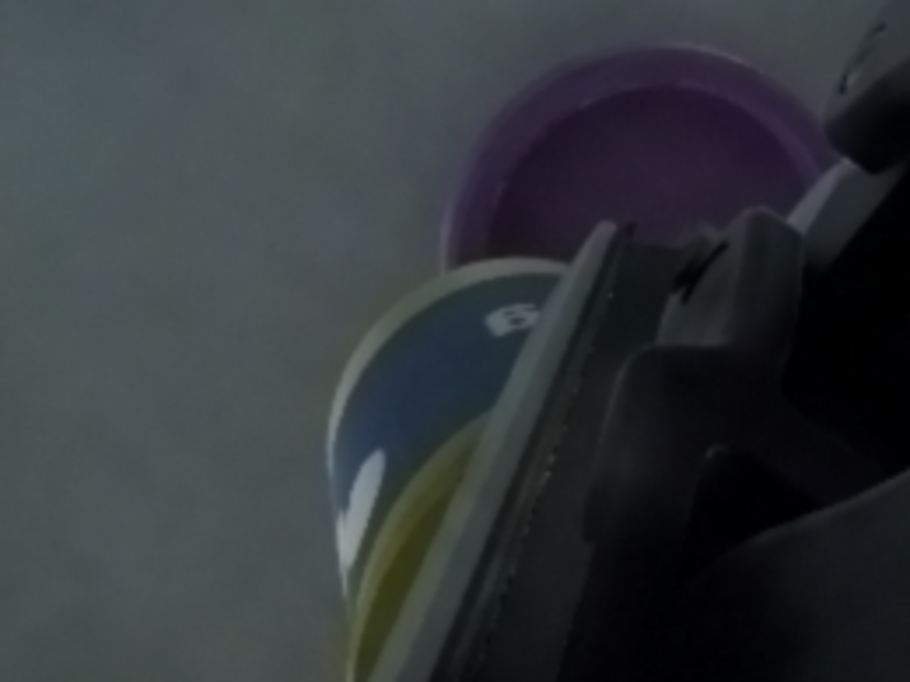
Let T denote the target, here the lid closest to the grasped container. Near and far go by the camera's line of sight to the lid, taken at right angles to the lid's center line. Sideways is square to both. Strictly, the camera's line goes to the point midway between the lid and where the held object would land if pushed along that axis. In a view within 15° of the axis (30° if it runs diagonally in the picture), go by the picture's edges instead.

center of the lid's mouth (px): (660,265)
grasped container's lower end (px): (505,430)
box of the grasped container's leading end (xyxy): [326, 253, 678, 603]
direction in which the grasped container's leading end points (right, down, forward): [-0.17, -0.13, 0.98]
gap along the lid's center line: 2.47 cm
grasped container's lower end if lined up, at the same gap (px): (721,342)
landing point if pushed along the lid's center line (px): (467,343)
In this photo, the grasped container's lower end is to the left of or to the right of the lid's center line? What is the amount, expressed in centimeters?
2.40 cm left
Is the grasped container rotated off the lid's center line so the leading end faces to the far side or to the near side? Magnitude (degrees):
1.2 degrees to the near side
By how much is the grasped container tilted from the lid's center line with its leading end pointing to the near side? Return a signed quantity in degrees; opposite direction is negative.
1.2
